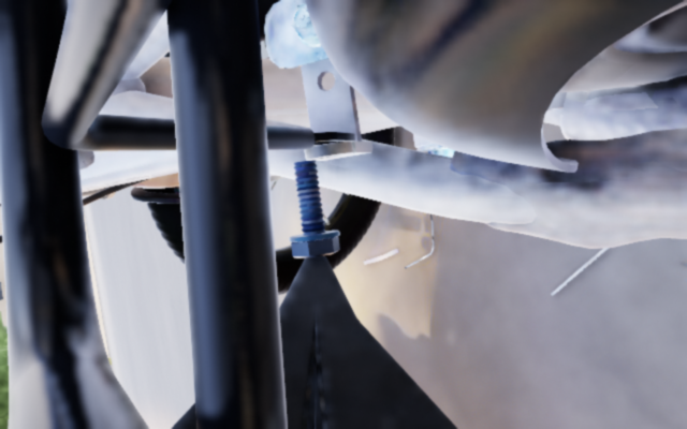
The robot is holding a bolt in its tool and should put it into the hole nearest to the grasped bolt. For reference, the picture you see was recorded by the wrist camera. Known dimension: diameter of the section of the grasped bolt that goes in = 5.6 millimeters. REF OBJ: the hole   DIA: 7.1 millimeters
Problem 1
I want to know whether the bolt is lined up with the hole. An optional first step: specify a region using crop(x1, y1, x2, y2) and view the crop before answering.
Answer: crop(220, 120, 360, 260)
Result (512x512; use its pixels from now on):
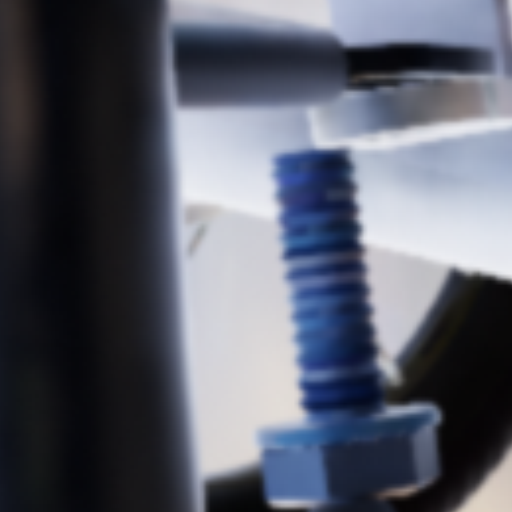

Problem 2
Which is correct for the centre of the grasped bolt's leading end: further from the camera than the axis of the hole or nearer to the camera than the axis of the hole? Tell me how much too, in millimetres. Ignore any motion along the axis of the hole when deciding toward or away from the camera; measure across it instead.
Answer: Unclear from this view: probably between 15.0 mm nearer and 2.0 mm further. A closer look or another angle would help.

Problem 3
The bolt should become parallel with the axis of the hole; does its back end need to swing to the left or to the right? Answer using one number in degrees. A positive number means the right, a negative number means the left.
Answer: 0

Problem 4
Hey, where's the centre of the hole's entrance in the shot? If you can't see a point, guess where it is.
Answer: (402, 134)

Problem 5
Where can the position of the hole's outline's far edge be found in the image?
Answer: (402, 137)

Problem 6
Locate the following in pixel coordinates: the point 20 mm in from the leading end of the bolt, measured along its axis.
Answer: (351, 463)

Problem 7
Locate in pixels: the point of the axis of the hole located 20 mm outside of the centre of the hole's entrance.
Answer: (442, 424)

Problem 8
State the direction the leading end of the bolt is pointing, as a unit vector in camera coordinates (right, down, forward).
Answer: [-0.13, -0.99, -0.04]

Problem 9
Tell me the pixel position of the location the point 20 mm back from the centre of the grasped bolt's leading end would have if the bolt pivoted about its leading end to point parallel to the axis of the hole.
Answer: (353, 463)

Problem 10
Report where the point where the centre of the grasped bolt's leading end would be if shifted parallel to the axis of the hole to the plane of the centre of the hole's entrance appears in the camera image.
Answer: (307, 137)
